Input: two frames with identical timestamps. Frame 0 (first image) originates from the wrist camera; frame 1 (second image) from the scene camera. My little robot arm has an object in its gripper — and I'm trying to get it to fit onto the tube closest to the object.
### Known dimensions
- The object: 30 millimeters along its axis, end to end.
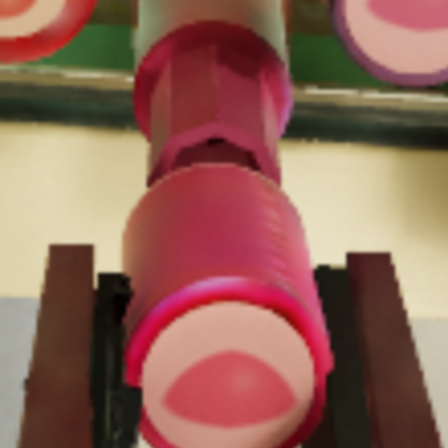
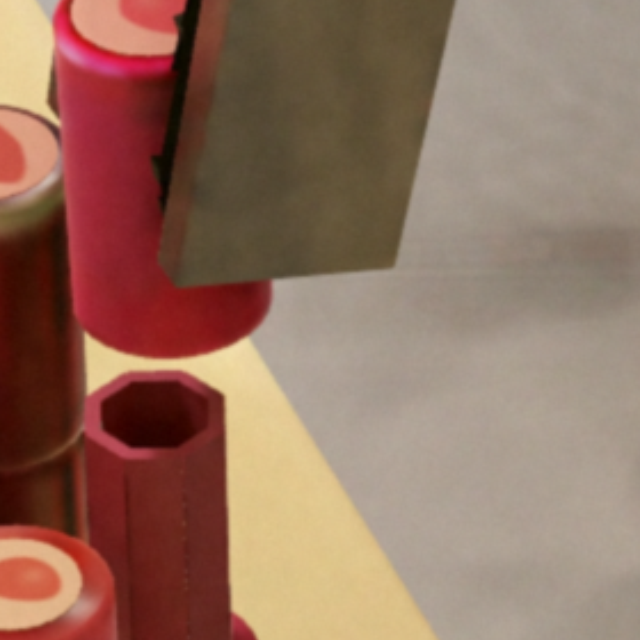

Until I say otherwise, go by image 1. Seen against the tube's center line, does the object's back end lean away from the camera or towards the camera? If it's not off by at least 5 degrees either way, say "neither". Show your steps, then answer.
Leading end at x=214, y=248
30 mm back along its center line: x=228, y=382
If it were straight, that would be at x=217, y=385
The difference has a component of 2.6 px towards the camera
At about 11.44 px/mm, that's 2.6 / 11.44 = 0.2 mm
Its back end leans asin(0.2 / 30) = 0° that way
Final answer: neither

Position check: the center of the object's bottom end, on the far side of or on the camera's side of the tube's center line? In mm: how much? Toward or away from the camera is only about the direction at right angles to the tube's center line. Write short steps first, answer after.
Image 1: leading end at x=214, y=248, tube at x=215, y=185
Image 2: leading end at x=173, y=302, tube at x=154, y=413
Let g be the gap along the axis, d the offset away from image 1's camera, and s the offset to the right in image 1
s ≈ -0.3 mm
In image 1 it looks 5.8 mm out along the axis: 0.34 g + 0.94 d = 5.8
In image 2 it looks 9.3 mm out along the axis: 0.78 g + 0.26 d + 0.57 s = 9.3
Solving: g = 11.5 mm, d = 2.0 mm
Final answer: far side, 2.0 mm
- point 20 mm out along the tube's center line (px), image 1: x=217, y=261
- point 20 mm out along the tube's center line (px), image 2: x=146, y=227
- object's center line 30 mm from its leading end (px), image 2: x=154, y=9
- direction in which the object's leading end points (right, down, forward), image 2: [0.08, 0.80, 0.60]
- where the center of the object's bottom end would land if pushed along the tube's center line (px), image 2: x=177, y=408
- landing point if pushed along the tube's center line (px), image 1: x=213, y=205

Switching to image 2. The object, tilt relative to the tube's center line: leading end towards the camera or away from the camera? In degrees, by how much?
towards, 1 degree
